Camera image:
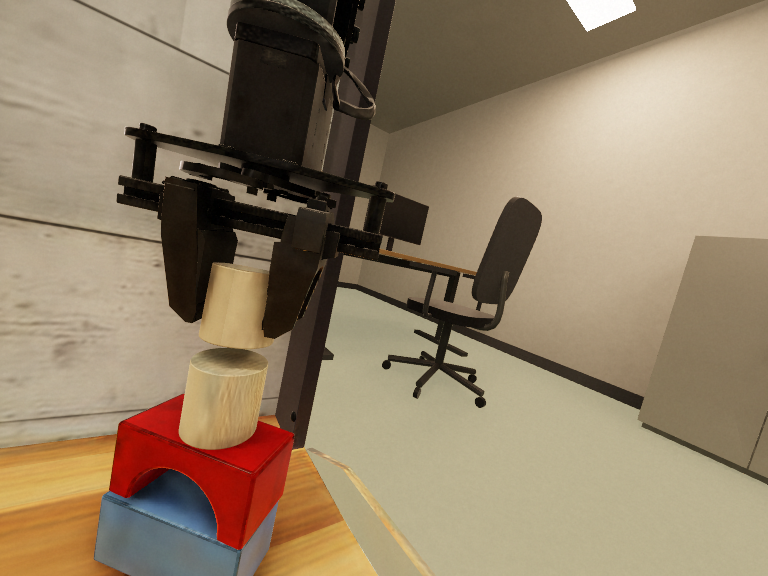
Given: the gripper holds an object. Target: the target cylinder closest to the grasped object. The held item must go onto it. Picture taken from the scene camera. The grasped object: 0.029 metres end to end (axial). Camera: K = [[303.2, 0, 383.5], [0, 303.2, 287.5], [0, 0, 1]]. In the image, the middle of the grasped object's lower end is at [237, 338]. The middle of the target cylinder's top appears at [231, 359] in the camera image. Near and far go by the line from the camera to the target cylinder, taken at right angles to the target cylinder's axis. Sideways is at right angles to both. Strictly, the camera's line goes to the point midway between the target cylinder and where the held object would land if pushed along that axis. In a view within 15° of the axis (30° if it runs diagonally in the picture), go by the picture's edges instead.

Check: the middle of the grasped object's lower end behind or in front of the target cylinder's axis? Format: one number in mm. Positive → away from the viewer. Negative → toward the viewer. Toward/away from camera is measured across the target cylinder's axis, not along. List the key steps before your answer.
Lower end at [237, 338], target cylinder at [231, 359]
Gap along the axis ≈ 7.3 mm
Pushed straight on, it lands at [234, 355]
Its miss has a component of 4.7 px away from the viewer
Scale that way ≈ 0.95 px/mm
Offset = 4.7 / 0.95 = 4.9 mm
Answer: 4.9
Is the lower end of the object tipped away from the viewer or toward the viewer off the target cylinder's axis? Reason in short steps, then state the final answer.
If it were straight, the object would be seen about 71° from end-on
It's seen about 74° from end-on
Its rear end leans 74 - 71 = 3° away from the viewer, so its lower end points toward the viewer
Answer: toward
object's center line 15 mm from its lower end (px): [244, 303]
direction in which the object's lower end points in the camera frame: [-0.21, 0.98, 0.04]
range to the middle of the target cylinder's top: 13.9 cm
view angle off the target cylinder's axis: 68°
